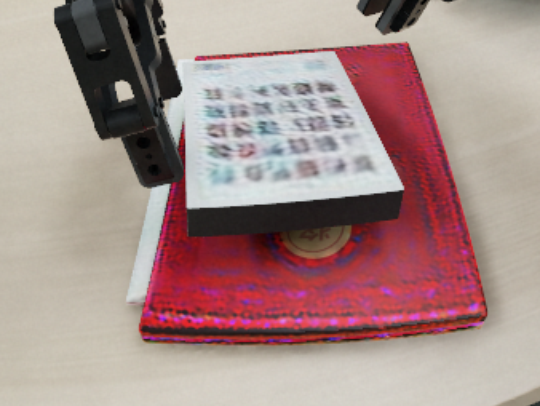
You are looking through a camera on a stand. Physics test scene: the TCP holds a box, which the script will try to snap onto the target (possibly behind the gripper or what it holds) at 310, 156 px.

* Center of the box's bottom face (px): (277, 141)
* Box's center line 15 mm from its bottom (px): (277, 117)
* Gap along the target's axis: 15.0 mm
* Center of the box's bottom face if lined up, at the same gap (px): (309, 136)
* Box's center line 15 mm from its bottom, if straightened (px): (275, 120)
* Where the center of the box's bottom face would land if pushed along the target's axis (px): (278, 161)
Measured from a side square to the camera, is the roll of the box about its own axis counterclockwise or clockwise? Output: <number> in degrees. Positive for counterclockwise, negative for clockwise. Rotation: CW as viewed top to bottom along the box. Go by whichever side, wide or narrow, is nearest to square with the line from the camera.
10
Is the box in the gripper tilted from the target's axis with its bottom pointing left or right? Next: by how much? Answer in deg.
Left, 4°
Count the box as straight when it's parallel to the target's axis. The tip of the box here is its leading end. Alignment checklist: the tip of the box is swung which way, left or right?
left
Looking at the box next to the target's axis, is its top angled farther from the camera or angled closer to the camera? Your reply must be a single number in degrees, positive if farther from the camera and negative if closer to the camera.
9
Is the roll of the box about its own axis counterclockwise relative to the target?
Yes
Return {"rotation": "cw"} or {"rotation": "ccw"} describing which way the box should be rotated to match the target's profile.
{"rotation": "cw"}
